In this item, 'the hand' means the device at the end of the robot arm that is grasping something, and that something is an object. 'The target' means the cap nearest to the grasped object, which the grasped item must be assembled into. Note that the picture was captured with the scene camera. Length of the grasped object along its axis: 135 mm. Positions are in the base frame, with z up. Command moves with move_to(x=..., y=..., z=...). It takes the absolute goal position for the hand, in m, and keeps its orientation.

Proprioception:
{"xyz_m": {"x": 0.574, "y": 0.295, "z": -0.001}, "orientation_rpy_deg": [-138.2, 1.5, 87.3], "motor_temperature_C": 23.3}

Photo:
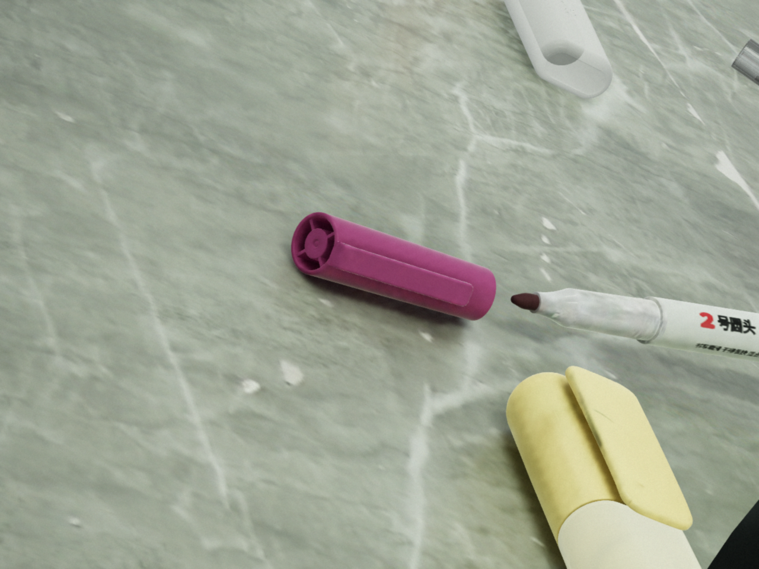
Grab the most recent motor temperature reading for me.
23.3 C

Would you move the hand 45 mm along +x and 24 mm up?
move_to(x=0.619, y=0.295, z=0.023)
